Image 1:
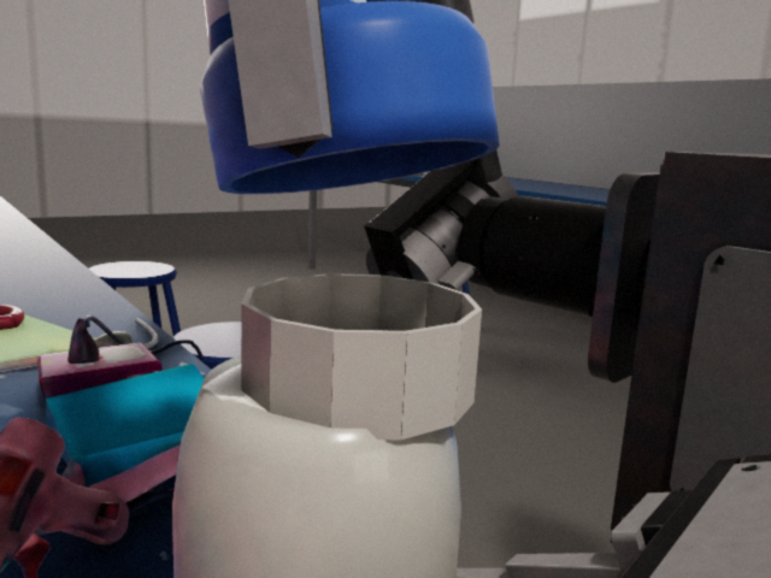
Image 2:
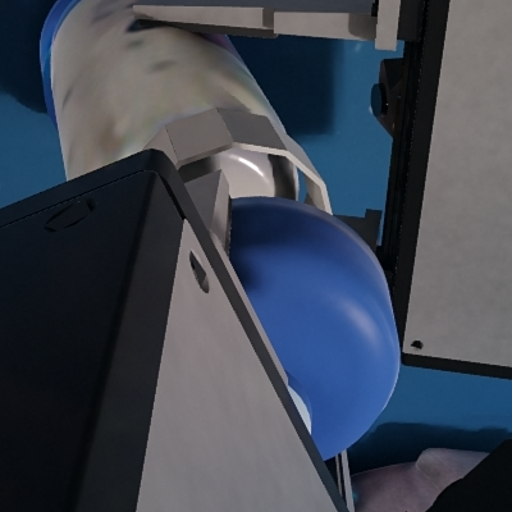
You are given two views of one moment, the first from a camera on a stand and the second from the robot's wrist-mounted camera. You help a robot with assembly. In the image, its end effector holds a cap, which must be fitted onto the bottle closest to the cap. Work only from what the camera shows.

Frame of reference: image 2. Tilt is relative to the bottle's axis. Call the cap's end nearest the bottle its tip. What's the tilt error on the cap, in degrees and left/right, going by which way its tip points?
14° right

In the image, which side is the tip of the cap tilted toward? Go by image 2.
Right

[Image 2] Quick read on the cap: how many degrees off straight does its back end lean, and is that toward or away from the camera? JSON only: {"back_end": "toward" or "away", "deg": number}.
{"back_end": "toward", "deg": 6}

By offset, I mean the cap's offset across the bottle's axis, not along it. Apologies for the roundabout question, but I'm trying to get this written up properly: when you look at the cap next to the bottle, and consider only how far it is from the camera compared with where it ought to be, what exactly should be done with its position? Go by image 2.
Move it closer to the camera
